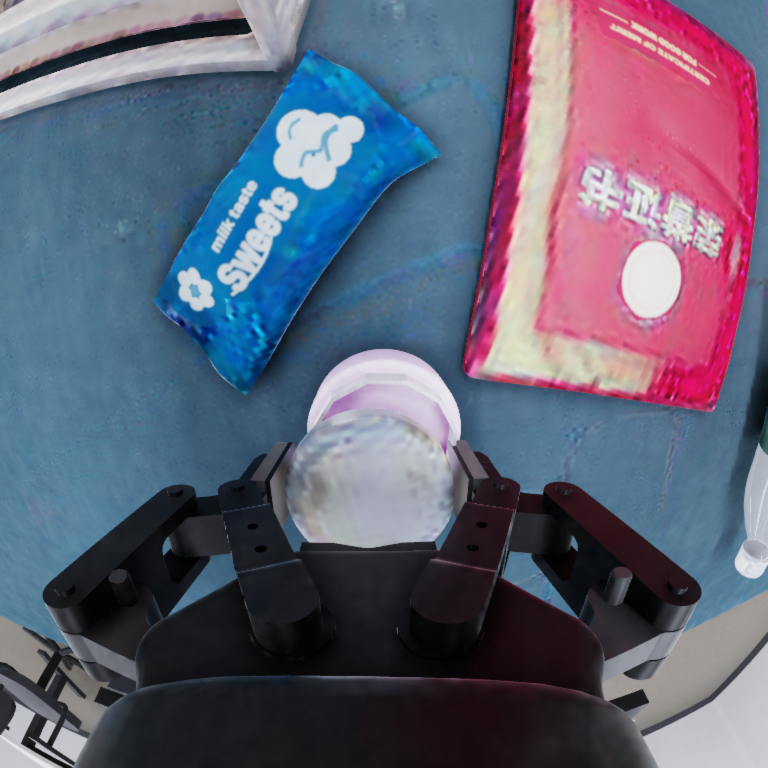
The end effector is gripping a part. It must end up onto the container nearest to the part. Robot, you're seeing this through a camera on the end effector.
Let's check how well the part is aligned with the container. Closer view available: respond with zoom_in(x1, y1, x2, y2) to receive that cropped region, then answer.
zoom_in(240, 330, 560, 650)
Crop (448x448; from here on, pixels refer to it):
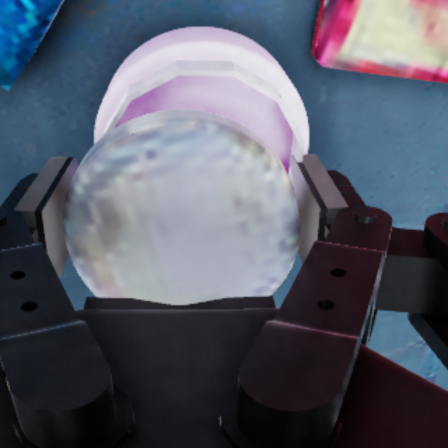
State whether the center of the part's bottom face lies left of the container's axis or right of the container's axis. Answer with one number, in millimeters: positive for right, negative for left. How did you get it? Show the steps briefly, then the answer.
Leading end at (182, 218), container at (202, 166)
Gap along the axis ≈ 5.5 mm
Pushed straight on, it lands at (181, 207)
Its miss has a component of 22.2 px left
Scale that way ≈ 3.78 px/mm
Offset = 22.2 / 3.78 = 5.9 mm
=> -5.9
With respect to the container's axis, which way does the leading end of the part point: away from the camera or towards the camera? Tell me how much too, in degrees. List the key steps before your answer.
Leading end at (182, 218)
10 mm back along its center line: (181, 237)
If it were straight, that would be at (182, 241)
The difference has a component of 3.5 px towards the camera
At about 3.25 px/mm, that's 3.5 / 3.25 = 1.1 mm
Its rear end leans asin(1.1 / 10) = 6° that way, so its leading end points away from the camera
=> away, 6°
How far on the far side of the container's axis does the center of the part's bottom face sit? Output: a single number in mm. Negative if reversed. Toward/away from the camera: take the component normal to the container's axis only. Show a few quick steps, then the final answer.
Leading end at (182, 218), container at (202, 166)
Gap along the axis ≈ 5.5 mm
Pushed straight on, it lands at (181, 207)
Its miss has a component of 40.7 px away from the camera
Scale that way ≈ 3.22 px/mm
Offset = 40.7 / 3.22 = 12.6 mm
=> 12.6
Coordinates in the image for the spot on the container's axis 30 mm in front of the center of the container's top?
(207, 233)
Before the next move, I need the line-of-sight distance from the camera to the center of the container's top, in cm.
14.3 cm
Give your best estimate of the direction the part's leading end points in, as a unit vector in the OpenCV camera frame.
[-0.03, -0.22, 0.97]
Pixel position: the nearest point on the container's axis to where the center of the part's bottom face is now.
(203, 176)
